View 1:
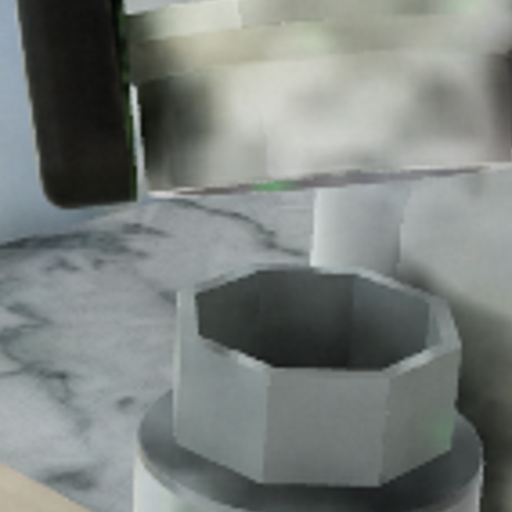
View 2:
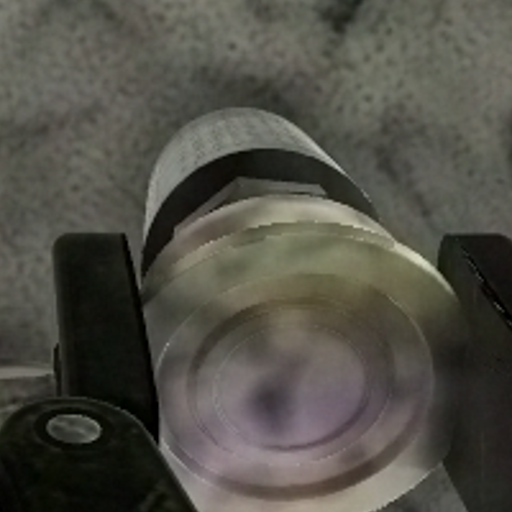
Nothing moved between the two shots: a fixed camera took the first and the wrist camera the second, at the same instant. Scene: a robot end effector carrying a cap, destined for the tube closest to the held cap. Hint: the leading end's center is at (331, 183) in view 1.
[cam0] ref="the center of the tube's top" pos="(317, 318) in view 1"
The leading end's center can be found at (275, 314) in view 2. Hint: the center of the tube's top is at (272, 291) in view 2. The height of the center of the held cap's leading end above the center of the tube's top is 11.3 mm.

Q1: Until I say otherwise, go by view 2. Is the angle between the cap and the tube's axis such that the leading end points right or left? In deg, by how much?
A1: Left, 4°
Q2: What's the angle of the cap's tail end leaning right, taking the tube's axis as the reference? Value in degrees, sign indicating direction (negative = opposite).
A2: 4
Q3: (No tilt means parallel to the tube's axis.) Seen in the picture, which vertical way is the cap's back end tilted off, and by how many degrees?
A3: Down, 24°
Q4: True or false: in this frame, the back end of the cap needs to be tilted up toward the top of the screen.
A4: True
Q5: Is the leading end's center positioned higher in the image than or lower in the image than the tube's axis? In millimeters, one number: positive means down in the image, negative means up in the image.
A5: 0
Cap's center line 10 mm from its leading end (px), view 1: (321, 53)
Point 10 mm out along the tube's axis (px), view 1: (326, 200)
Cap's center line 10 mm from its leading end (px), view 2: (288, 373)
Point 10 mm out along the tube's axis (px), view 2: (278, 308)
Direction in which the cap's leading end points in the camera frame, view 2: [0.01, -0.51, 0.86]
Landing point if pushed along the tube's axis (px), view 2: (268, 295)
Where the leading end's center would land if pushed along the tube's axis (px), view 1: (321, 316)
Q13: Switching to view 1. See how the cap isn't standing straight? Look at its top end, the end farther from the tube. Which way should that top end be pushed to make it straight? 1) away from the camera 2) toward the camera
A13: 2
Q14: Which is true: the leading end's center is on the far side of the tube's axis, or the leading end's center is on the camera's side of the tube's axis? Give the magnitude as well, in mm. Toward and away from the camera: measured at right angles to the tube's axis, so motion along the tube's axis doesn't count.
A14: Far side, 1 mm
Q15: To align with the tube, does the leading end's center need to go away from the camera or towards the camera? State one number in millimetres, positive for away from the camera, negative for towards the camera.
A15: -1
